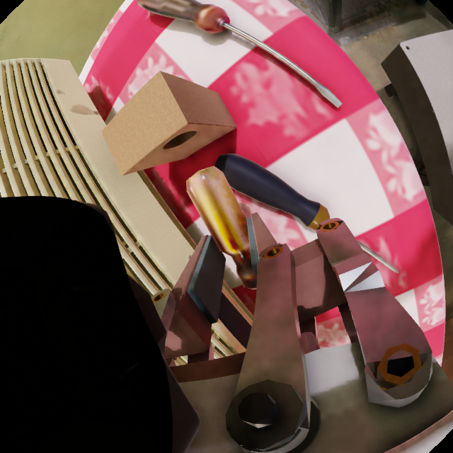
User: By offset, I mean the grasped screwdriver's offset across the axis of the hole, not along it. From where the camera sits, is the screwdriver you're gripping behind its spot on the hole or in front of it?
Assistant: In front
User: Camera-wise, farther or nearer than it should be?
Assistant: Nearer
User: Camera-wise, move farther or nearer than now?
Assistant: Farther
